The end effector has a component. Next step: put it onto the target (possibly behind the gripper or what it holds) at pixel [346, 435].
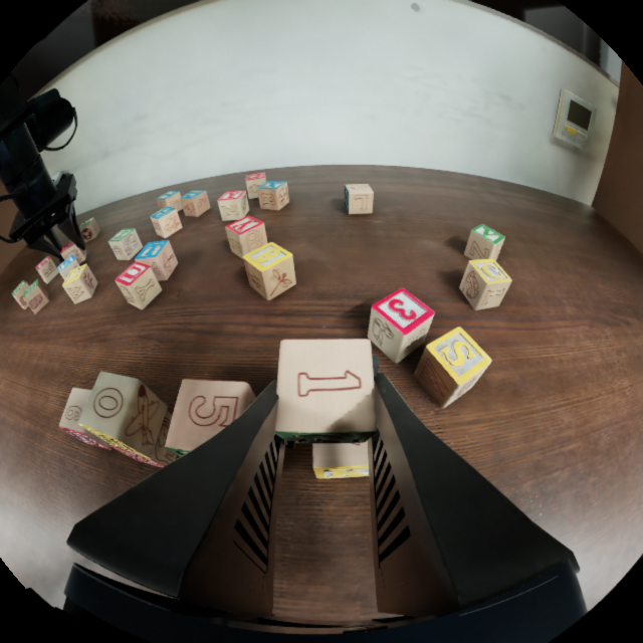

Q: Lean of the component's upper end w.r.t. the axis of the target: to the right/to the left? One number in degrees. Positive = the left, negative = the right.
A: -1

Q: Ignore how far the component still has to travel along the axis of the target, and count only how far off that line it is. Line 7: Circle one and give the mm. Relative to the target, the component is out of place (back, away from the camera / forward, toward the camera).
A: Back, away from the camera, 5.8 mm

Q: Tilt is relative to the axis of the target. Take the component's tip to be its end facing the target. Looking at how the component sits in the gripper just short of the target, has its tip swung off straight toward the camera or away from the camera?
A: Its tip has swung 11° away from the camera.

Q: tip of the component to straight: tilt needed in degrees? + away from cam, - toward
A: -11°

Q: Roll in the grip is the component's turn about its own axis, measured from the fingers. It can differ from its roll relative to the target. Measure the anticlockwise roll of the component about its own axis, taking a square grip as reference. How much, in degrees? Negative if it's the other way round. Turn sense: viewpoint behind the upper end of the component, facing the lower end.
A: -1

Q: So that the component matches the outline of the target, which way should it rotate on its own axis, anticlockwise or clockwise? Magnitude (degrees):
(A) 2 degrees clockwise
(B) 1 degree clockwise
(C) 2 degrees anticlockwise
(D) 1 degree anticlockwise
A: C

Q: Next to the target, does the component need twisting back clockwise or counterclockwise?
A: counterclockwise

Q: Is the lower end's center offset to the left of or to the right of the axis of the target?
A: Left

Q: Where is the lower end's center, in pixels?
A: (326, 406)

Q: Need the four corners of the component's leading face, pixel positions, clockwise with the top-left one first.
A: (291, 371), (361, 370), (364, 442), (287, 442)

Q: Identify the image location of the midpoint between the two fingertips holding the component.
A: (326, 392)

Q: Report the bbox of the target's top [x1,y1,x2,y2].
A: [312, 403, 383, 468]

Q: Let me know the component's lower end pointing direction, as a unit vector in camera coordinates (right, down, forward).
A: [0.03, 0.52, 0.86]

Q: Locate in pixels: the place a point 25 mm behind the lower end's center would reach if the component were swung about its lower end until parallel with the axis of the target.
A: (324, 374)

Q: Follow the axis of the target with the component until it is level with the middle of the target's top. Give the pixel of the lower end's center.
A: (327, 422)
